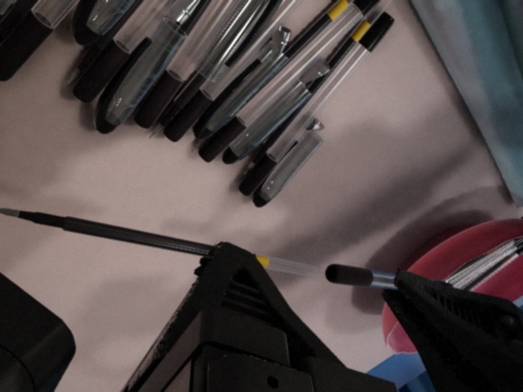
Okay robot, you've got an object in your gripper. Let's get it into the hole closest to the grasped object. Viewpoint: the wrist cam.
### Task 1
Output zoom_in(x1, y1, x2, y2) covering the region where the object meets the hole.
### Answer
zoom_in(260, 230, 360, 330)
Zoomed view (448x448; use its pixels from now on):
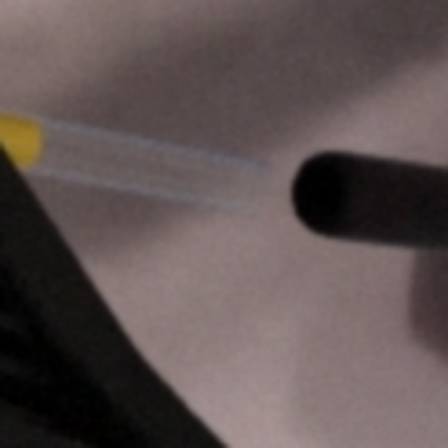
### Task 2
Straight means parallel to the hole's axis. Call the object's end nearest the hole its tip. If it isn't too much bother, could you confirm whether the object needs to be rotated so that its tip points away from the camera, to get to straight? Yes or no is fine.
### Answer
Yes
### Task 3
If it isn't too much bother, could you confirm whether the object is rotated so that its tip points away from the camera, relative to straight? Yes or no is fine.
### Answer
No
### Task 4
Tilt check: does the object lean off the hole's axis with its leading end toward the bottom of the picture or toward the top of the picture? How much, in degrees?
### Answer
1° down
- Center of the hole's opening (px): [320, 192]
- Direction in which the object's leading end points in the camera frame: [0.81, 0.24, 0.54]
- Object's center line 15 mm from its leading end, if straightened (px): [161, 172]
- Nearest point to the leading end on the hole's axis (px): [265, 183]
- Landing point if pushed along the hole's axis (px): [317, 198]
